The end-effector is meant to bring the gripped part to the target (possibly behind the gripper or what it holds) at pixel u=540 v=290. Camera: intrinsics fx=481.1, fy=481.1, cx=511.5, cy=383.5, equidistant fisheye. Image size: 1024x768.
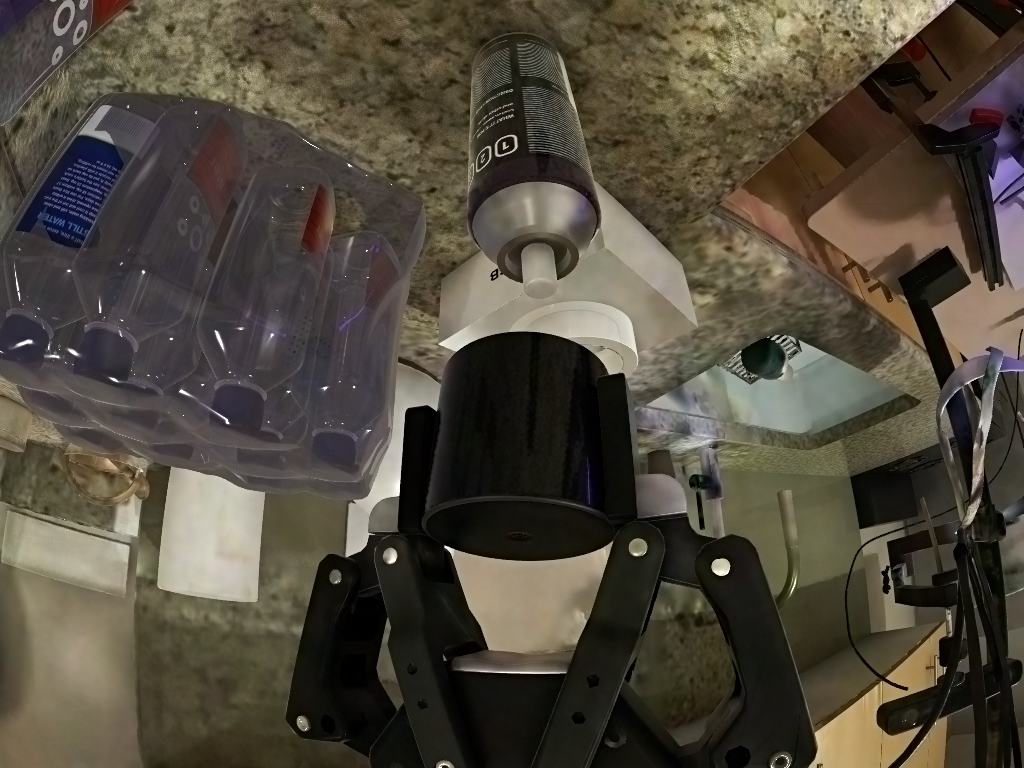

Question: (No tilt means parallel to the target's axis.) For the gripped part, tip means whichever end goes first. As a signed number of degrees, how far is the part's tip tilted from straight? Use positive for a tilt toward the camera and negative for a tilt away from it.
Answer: -12°

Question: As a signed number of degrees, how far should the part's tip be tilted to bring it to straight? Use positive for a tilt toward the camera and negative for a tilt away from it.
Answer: +12°

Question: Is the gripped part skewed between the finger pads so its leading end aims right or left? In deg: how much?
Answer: 1 degree left

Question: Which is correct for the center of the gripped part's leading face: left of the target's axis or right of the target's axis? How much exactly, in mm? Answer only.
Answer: 6.7 mm left

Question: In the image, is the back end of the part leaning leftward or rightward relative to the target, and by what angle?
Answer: Leftward, 4°
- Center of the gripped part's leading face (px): (526, 388)
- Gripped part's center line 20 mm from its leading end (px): (523, 444)
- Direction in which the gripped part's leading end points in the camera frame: [0.05, -0.80, 0.59]
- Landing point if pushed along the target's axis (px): (521, 290)
